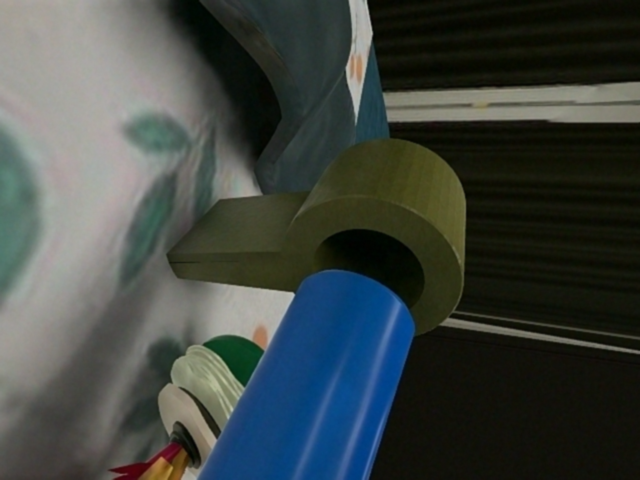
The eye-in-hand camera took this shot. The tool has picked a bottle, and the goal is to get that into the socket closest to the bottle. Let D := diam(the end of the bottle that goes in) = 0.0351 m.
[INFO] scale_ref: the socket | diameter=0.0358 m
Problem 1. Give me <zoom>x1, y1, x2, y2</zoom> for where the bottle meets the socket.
<zoom>220, 140, 560, 480</zoom>
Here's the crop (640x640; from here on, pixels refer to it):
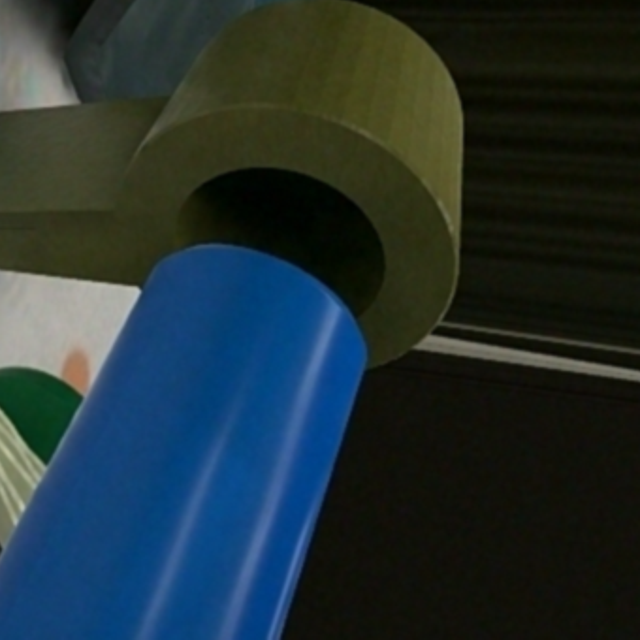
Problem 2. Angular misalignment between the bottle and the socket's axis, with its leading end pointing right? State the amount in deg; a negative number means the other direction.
5
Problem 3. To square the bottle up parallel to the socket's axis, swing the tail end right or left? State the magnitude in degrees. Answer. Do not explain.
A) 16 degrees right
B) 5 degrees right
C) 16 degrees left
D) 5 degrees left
B
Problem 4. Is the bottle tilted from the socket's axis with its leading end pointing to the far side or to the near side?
Near side
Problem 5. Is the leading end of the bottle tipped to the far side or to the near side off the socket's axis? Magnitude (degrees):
Near side, 16 degrees
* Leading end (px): (259, 308)
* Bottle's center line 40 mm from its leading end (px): (150, 566)
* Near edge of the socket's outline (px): (302, 173)
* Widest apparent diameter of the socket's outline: 216 px
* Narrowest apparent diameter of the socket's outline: 161 px
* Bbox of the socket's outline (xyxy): [174, 167, 385, 334]
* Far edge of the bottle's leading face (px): (247, 354)
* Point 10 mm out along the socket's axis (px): (262, 297)
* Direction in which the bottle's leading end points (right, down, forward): [0.40, -0.72, 0.56]
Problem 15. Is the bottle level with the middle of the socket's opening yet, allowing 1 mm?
No
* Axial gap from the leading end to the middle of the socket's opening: 12.1 mm
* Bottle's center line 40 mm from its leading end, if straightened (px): (184, 546)
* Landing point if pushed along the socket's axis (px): (275, 259)
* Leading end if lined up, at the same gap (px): (259, 306)
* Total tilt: 16 degrees
